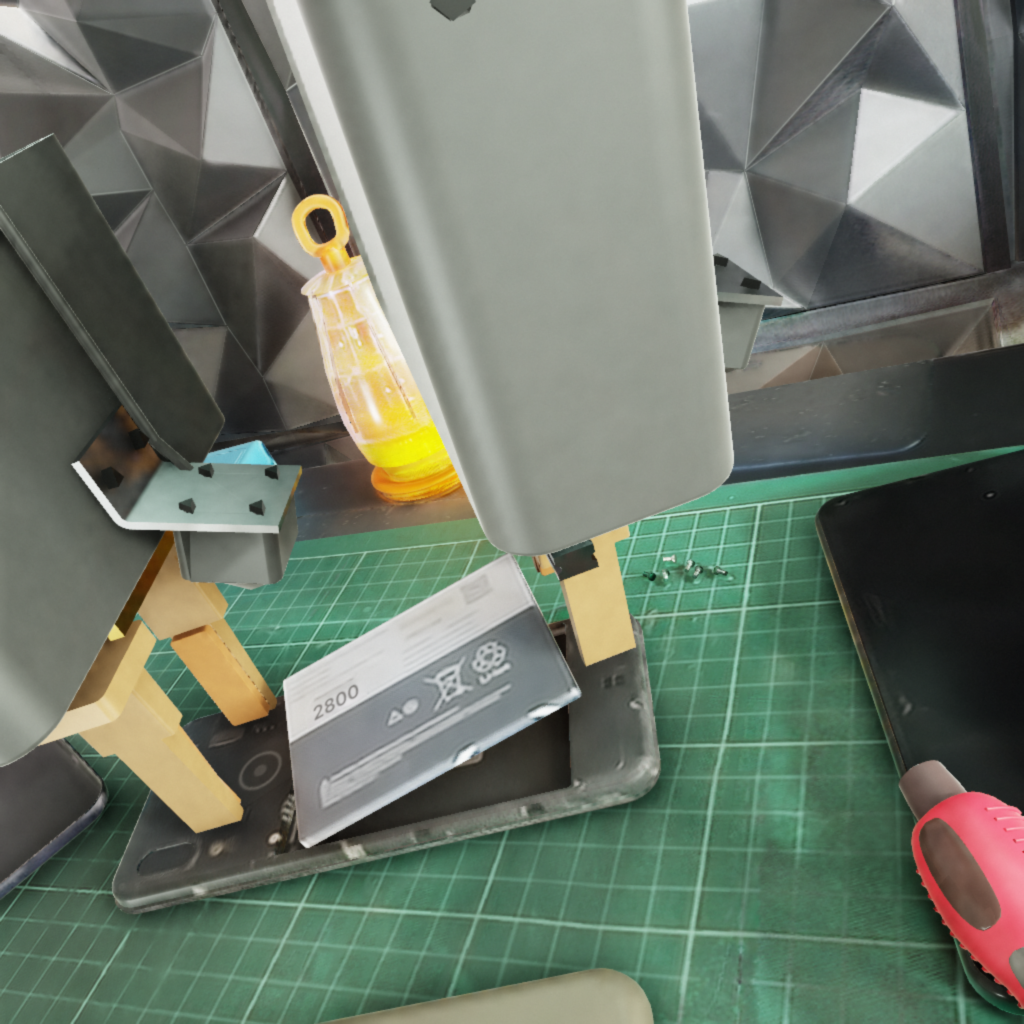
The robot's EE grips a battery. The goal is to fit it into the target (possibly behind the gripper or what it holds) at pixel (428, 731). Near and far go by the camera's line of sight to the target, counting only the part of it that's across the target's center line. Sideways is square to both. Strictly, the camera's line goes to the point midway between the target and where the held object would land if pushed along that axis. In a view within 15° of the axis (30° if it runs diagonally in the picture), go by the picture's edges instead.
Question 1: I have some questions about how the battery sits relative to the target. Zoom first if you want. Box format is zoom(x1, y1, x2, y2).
zoom(160, 330, 730, 900)
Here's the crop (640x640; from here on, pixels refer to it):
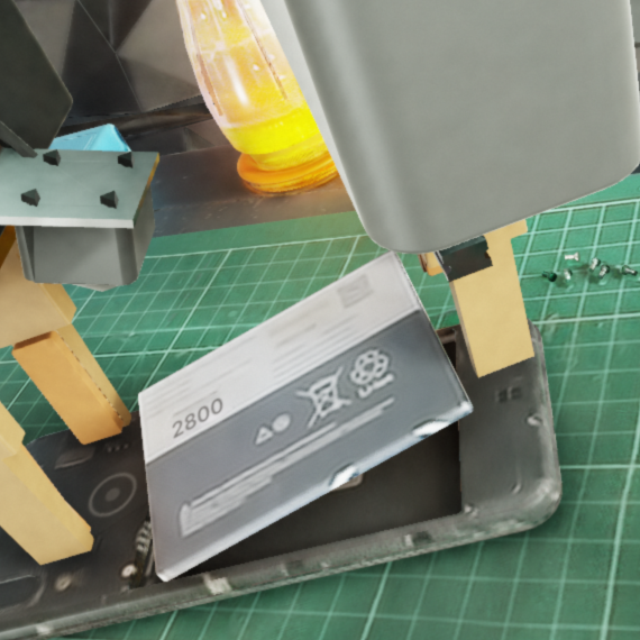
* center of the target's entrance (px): [301, 450]
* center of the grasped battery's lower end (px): [293, 406]
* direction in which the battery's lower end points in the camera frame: [0.43, 0.69, 0.58]
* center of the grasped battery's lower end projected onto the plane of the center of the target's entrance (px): [319, 452]
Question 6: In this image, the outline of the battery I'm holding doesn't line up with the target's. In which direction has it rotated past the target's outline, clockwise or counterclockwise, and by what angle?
Counterclockwise, 14.2°.
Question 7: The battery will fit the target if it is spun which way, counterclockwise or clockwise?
clockwise
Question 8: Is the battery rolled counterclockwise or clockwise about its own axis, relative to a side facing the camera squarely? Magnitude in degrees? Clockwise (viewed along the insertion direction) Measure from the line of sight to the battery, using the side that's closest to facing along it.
16.9° clockwise
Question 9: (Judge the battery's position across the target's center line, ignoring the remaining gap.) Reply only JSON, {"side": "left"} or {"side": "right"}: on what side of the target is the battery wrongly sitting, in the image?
{"side": "right"}
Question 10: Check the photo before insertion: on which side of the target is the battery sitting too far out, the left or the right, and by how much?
The right, 4 mm
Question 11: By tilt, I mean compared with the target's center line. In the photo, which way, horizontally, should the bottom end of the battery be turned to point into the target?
Left
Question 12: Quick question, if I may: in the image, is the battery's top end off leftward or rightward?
It is off 8.1° leftward.
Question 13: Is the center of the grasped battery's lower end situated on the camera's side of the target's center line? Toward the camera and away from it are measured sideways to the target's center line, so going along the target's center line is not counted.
yes
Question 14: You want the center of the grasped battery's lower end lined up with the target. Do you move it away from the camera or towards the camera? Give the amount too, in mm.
4 mm away
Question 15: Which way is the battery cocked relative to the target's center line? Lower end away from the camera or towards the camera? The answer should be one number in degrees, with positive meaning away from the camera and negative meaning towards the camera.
3.9
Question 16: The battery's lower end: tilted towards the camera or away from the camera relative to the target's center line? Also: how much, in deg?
3.9° away
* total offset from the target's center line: 5 mm
